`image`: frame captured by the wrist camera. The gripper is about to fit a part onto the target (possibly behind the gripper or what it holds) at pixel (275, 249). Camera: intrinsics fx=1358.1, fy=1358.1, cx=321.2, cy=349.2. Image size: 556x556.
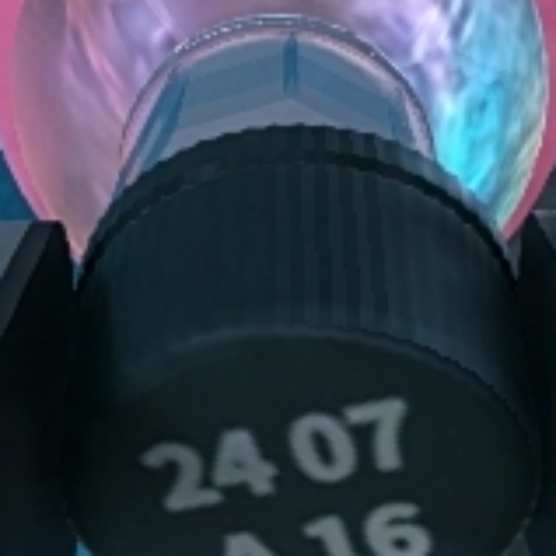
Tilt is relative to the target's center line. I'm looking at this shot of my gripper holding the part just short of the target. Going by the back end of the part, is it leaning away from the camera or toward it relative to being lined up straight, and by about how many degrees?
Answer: Away from the camera, 16.5°
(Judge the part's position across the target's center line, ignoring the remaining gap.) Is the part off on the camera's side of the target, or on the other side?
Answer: the other side
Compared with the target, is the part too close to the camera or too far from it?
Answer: Too far
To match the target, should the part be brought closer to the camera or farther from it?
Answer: Closer
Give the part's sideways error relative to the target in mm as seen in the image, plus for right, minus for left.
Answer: +1.6 mm
